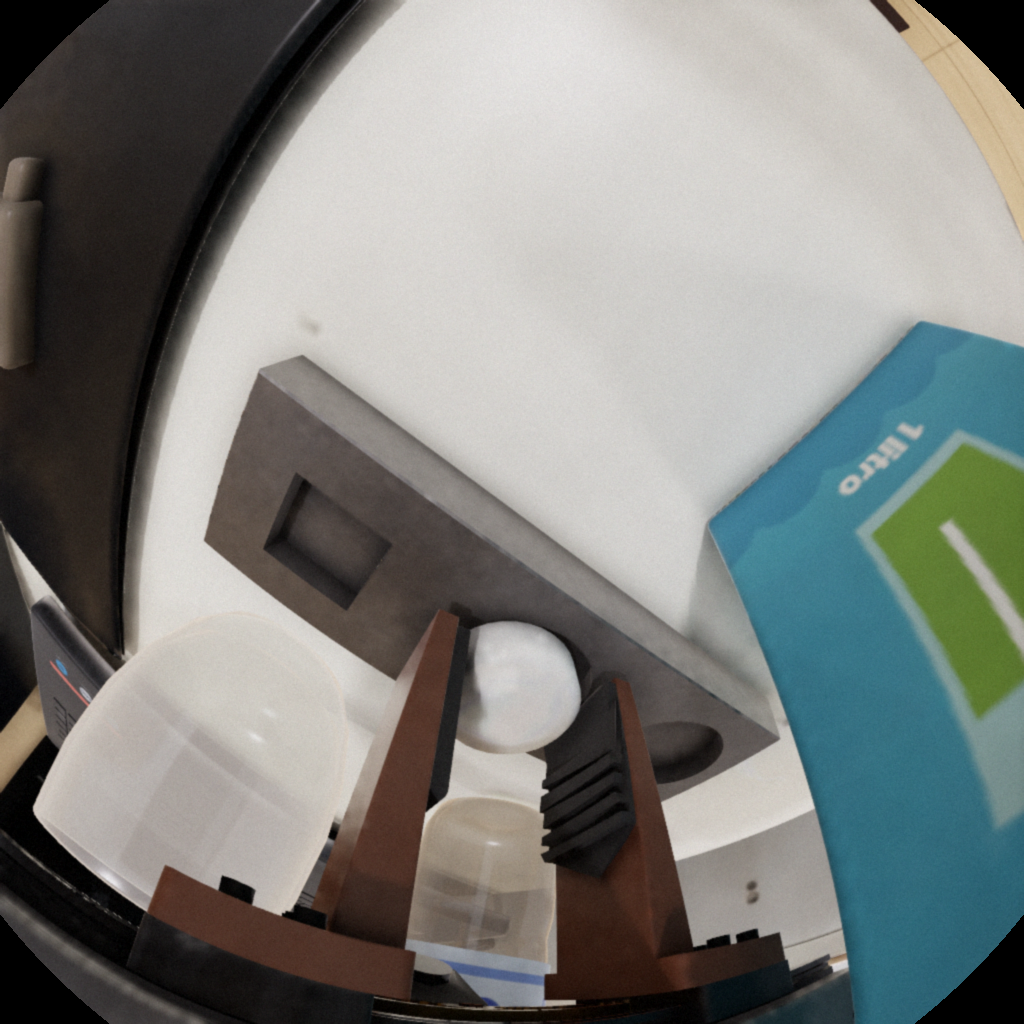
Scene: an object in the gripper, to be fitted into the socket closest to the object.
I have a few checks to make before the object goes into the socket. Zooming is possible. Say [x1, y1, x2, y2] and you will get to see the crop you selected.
[360, 540, 630, 810]
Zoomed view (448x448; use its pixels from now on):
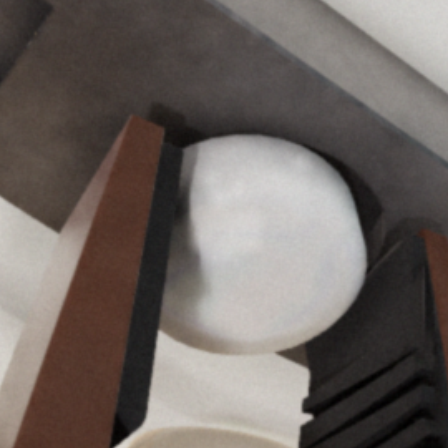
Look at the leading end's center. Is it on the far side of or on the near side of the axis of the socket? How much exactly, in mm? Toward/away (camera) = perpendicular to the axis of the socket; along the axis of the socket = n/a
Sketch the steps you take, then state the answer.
Leading end at (242, 225), socket at (260, 227)
Gap along the axis ≈ 3.9 mm
Pushed straight in, it lands at (246, 205)
Its miss has a component of 19.0 px to the near side
Scale that way ≈ 4.49 px/mm
Offset = 19.0 / 4.49 = 4.2 mm
=> 4.2 mm to the near side
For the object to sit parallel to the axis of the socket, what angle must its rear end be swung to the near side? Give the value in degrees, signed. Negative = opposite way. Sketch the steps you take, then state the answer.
If it were straight, the object would be seen about 49° from end-on
It's seen about 40° from end-on
Its rear end leans 49 - 40 = 9° to the near side, so its leading end points to the far side
=> -9
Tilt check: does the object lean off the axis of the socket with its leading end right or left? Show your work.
Leading end at (242, 225)
10 mm back along its center line: (246, 273)
If it were straight, that would be at (231, 280)
The difference has a component of 13.3 px right
At about 7.71 px/mm, that's 13.3 / 7.71 = 1.7 mm
Its rear end leans asin(1.7 / 10) = 10° that way, so its leading end points left
=> left
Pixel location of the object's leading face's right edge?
(352, 231)
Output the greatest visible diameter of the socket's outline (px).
248
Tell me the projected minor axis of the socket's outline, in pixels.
161
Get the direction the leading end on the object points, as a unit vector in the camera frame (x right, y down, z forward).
[-0.06, -0.33, 0.94]
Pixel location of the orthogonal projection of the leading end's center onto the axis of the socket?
(256, 247)
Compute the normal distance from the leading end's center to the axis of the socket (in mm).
5.0
